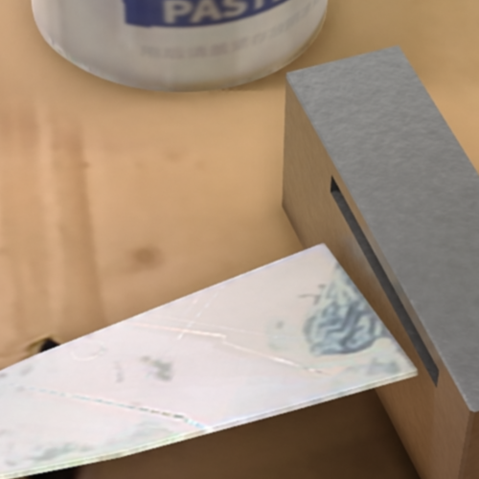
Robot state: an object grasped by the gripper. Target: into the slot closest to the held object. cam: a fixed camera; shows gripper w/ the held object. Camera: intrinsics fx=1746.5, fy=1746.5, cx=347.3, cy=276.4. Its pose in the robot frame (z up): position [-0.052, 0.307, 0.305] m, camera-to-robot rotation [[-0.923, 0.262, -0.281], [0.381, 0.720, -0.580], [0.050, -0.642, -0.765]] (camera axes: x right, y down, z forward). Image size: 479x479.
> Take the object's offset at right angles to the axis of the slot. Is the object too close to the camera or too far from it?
Too far
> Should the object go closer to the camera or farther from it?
Closer
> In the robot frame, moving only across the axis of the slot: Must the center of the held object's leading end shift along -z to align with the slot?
no
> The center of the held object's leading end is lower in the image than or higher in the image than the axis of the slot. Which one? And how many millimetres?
lower, 4.7 mm
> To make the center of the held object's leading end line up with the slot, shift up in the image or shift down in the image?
up
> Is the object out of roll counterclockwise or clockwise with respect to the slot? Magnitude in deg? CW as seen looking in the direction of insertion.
counterclockwise, 17 deg
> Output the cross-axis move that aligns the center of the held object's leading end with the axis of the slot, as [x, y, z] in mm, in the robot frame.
[0.0, -1.1, 6.4]
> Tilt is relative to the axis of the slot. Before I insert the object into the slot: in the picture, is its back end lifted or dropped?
Dropped
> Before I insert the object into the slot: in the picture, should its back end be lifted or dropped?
Lifted
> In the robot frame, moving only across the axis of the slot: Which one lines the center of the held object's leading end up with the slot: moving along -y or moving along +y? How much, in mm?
-y, 1.1 mm
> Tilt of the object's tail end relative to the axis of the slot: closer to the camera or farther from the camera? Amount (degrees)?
farther, 2 deg
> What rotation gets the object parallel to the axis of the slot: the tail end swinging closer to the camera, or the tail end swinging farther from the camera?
closer
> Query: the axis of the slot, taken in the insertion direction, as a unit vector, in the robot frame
[-1.00, 0.00, 0.00]
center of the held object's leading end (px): (369, 304)
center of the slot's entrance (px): (382, 276)
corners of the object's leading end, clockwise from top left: (324, 242), (419, 369), (419, 374), (324, 246)
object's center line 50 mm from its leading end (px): (135, 380)
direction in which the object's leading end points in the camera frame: [0.92, -0.30, 0.25]
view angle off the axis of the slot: 73 deg
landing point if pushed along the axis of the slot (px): (382, 301)
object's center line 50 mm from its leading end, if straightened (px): (134, 372)
